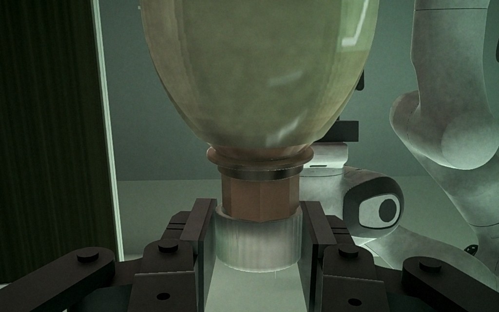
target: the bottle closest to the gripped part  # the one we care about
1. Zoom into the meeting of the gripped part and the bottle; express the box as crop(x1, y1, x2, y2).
crop(180, 160, 310, 290)
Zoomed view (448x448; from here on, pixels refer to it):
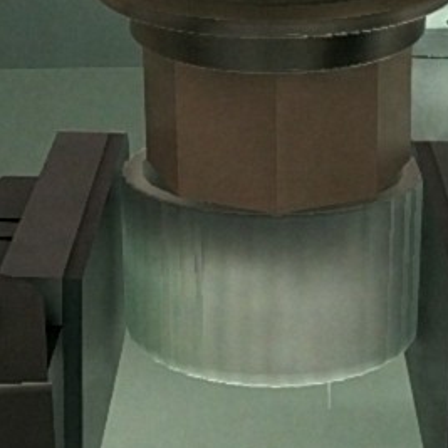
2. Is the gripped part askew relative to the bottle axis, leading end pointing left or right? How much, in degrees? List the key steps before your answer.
Leading end at (272, 167)
10 mm back along its center line: (272, 267)
If it were straight, that would be at (273, 263)
The difference has a component of 1.1 px left
At about 10.42 px/mm, that's 1.1 / 10.42 = 0.1 mm
Its back end leans asin(0.1 / 10) = 1° that way, so its leading end points right
Final answer: 1° right
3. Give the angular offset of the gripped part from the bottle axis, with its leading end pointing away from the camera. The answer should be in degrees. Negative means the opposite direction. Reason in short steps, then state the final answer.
Leading end at (272, 167)
10 mm back along its center line: (272, 267)
If it were straight, that would be at (273, 263)
The difference has a component of 5.0 px towards the camera
At about 4.66 px/mm, that's 5.0 / 4.66 = 1.1 mm
Its back end leans asin(1.1 / 10) = 6° that way, so its leading end points away from the camera
Final answer: 6
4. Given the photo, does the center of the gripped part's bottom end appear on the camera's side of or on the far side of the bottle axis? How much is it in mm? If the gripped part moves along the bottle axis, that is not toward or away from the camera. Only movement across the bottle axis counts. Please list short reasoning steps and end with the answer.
Leading end at (272, 167), bottle at (278, 159)
Gap along the axis ≈ 3.5 mm
Pushed straight on, it lands at (272, 132)
Its miss has a component of 27.5 px away from the camera
Scale that way ≈ 4.07 px/mm
Offset = 27.5 / 4.07 = 6.8 mm
Final answer: 6.8 mm to the far side
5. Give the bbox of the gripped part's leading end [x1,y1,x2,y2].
[121, 127, 424, 214]
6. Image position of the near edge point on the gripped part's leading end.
(272, 215)
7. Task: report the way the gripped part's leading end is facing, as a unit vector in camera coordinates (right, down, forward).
[0.00, -0.99, -0.17]
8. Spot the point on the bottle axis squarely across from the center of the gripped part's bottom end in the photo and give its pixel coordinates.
(278, 195)
